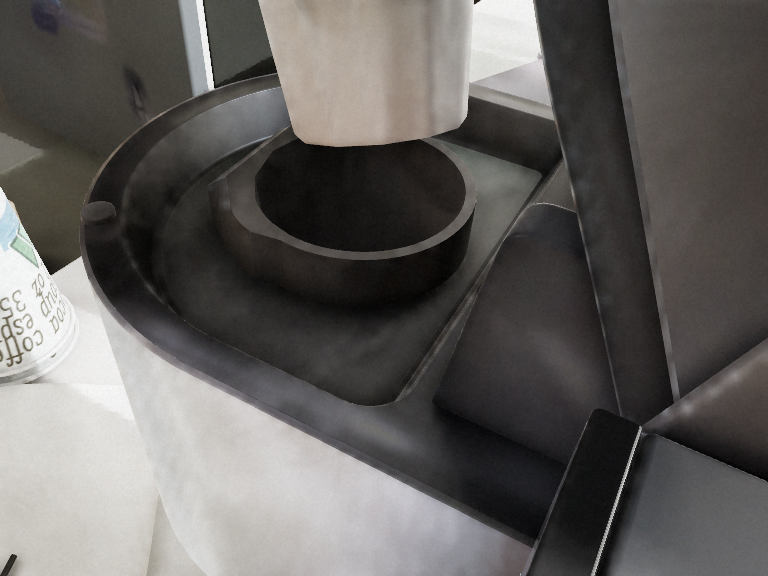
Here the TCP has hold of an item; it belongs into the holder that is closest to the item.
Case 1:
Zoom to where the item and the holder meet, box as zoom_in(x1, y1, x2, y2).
zoom_in(200, 0, 570, 370)
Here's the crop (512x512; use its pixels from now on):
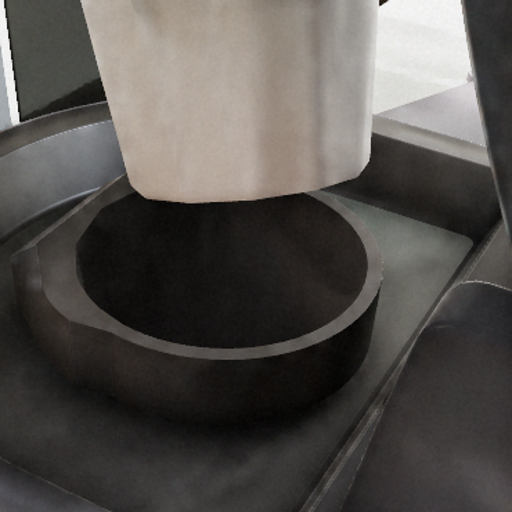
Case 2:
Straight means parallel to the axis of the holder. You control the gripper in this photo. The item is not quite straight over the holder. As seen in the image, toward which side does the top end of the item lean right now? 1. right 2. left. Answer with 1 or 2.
2
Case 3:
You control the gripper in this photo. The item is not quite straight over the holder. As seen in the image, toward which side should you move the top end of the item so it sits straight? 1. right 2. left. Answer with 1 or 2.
1
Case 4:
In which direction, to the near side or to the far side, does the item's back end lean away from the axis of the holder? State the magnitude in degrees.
far side, 20°
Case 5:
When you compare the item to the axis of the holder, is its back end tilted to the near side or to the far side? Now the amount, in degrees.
far side, 20°
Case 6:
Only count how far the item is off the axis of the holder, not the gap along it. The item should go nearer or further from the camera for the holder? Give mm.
Nearer, 8.0 mm.
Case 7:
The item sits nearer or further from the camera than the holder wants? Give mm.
Further, 8.0 mm.
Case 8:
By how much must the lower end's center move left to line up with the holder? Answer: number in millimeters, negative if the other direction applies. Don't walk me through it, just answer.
3.9
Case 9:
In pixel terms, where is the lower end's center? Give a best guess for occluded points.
(250, 178)
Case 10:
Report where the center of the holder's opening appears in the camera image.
(222, 254)
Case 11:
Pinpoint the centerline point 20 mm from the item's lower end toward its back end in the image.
(237, 43)
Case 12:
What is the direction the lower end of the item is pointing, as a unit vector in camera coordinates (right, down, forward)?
[0.09, 0.91, 0.39]
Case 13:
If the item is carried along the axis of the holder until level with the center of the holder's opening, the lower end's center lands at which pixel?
(247, 227)
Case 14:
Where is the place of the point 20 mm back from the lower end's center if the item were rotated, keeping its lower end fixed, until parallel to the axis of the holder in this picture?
(256, 54)
